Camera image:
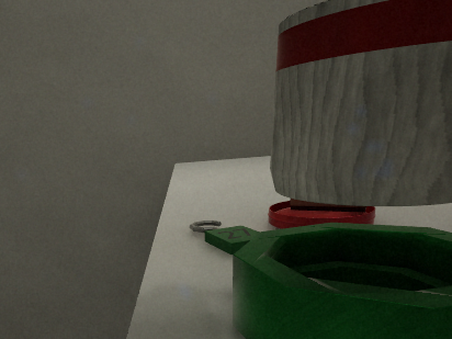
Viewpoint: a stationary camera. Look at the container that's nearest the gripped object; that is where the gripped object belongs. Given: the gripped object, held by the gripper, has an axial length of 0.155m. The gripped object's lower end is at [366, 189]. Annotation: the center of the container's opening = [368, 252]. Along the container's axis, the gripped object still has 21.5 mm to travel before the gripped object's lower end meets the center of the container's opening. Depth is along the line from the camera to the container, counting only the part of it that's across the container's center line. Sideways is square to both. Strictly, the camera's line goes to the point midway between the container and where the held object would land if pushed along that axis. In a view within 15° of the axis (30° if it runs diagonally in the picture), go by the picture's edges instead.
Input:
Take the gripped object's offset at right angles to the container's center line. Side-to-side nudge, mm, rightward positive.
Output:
3 mm
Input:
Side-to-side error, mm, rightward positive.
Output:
-3 mm
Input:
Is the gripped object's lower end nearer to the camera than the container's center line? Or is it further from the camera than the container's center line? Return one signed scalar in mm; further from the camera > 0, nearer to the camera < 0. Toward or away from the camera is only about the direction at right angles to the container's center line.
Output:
-8
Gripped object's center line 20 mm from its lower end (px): [376, 116]
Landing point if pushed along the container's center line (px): [357, 259]
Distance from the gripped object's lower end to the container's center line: 9 mm
